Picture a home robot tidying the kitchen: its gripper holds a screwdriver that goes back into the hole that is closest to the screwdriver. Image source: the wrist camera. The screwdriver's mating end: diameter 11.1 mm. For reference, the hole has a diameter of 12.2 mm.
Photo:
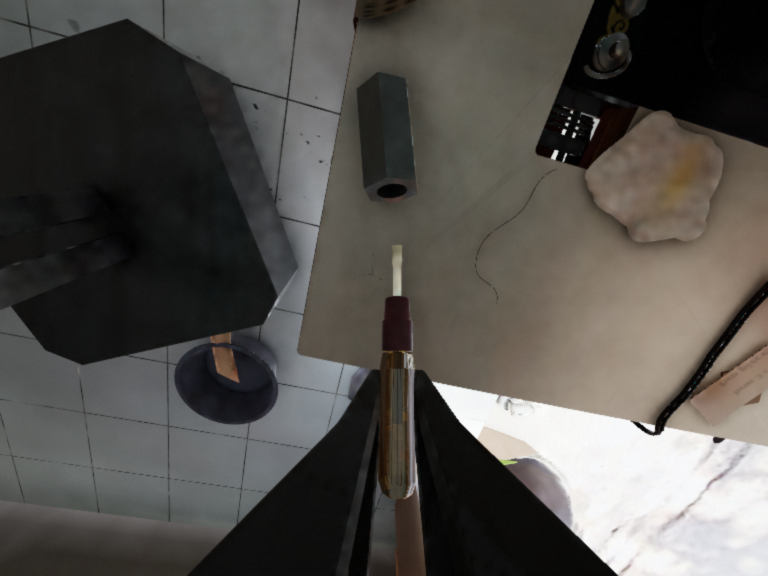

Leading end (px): [397, 245]
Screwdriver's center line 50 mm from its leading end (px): [397, 374]
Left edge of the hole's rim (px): [376, 192]
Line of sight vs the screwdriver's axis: 66°
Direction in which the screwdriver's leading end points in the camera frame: [0.01, -0.96, 0.28]
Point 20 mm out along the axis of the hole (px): [396, 239]
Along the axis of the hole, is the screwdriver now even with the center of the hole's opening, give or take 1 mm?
No
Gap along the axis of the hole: 21 mm
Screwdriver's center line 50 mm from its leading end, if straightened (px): [408, 373]
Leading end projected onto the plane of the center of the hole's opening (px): [392, 196]
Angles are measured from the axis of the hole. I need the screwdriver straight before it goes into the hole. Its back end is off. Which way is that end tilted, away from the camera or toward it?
Toward the camera.
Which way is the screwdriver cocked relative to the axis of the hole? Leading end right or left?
Right
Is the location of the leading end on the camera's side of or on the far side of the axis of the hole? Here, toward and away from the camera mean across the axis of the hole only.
Far side
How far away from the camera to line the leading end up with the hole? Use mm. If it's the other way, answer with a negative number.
-4
